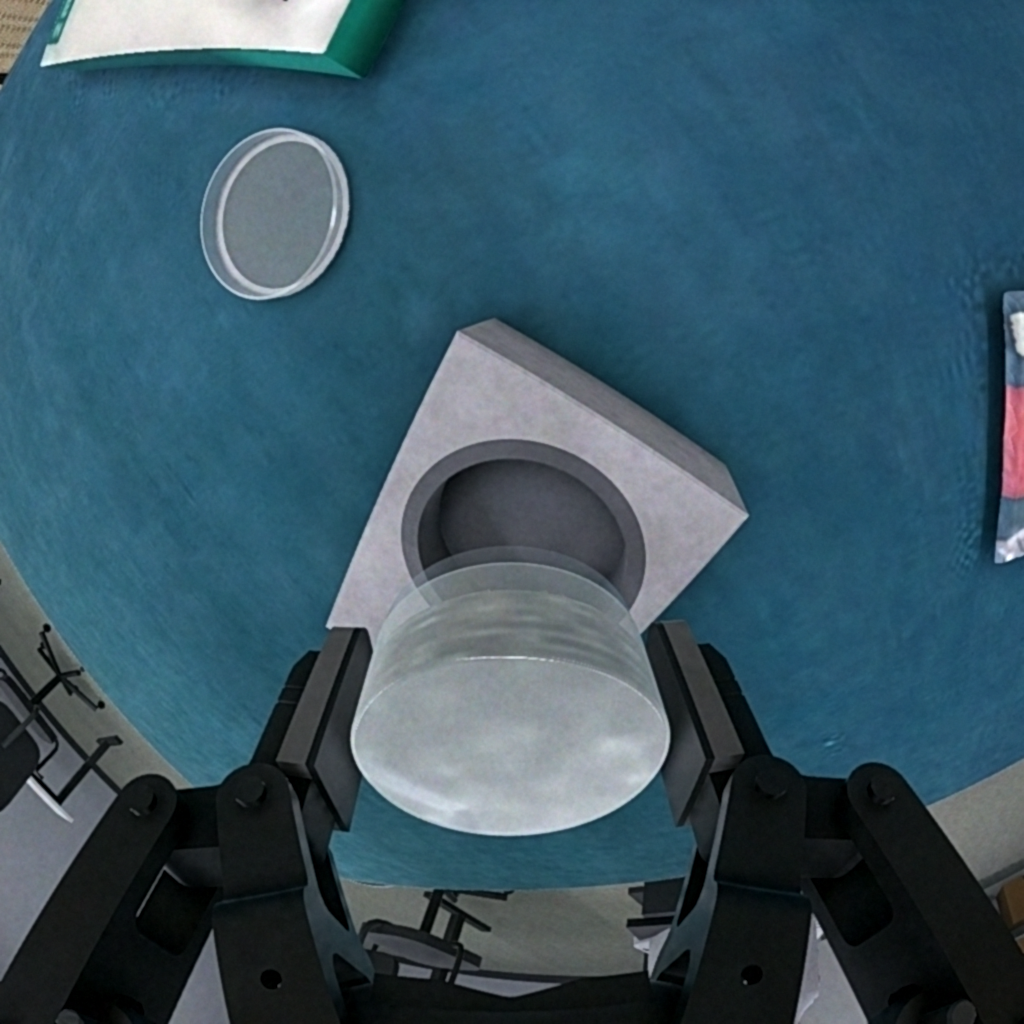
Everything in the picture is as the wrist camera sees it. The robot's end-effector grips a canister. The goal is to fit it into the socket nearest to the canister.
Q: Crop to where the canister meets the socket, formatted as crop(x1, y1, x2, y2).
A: crop(250, 310, 810, 870)
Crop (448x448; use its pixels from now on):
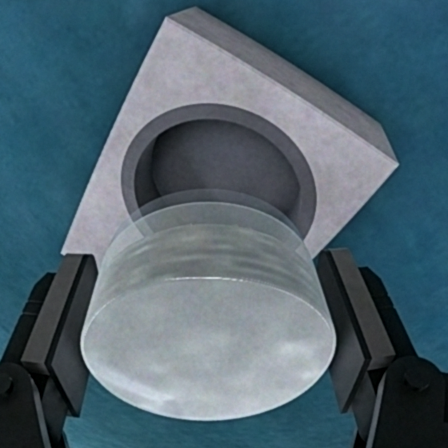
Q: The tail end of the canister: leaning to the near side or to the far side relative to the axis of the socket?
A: near side
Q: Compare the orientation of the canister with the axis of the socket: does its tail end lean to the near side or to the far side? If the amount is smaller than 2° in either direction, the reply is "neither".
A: near side
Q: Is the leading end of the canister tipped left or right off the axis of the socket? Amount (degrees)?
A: 12.5° left
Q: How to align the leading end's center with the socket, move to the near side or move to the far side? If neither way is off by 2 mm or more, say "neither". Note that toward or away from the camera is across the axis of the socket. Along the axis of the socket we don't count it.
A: near side
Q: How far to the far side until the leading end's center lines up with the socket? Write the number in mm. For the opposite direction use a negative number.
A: -3.1
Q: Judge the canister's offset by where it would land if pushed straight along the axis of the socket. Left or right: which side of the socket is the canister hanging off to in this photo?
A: right
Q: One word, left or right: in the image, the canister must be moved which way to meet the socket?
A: left
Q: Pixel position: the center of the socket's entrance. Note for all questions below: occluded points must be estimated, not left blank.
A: (214, 199)
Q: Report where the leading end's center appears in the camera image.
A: (207, 275)
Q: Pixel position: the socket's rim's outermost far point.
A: (194, 259)
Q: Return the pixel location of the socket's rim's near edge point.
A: (239, 124)
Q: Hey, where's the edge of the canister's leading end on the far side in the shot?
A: (185, 335)
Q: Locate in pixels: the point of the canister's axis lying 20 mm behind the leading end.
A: (208, 331)
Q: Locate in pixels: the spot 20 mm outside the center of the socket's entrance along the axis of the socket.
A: (200, 235)
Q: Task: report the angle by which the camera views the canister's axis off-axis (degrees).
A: 43.1
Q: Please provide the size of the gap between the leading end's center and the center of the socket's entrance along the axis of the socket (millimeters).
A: 31.8
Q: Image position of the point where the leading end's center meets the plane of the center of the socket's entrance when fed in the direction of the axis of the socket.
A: (227, 212)
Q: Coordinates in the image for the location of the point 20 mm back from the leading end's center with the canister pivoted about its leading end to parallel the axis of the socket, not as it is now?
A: (189, 329)
